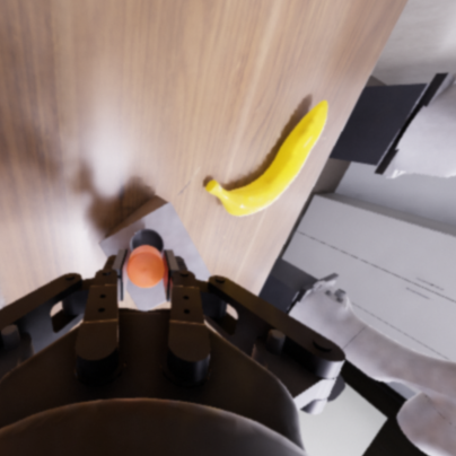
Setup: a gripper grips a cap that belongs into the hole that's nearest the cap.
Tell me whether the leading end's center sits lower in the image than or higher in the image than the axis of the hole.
lower

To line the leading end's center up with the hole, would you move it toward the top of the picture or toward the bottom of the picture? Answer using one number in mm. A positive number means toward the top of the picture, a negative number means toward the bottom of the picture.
11.8

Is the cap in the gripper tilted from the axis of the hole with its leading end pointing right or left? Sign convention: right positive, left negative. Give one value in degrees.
-3

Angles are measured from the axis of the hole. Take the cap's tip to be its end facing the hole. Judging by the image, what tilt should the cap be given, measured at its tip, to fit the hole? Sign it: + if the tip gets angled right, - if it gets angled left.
3°

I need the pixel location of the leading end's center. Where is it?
[145, 261]

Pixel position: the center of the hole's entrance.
[146, 245]

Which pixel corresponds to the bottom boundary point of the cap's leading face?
[145, 277]

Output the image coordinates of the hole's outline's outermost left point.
[129, 245]

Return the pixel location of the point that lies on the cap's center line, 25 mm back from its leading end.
[145, 270]

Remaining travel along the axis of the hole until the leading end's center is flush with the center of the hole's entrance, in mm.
Hard to tell when looking along the axis: probably 2 to 20 mm. A look from the side would help.

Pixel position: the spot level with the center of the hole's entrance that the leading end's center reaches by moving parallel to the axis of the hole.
[146, 259]

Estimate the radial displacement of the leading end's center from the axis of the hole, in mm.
11.8 mm
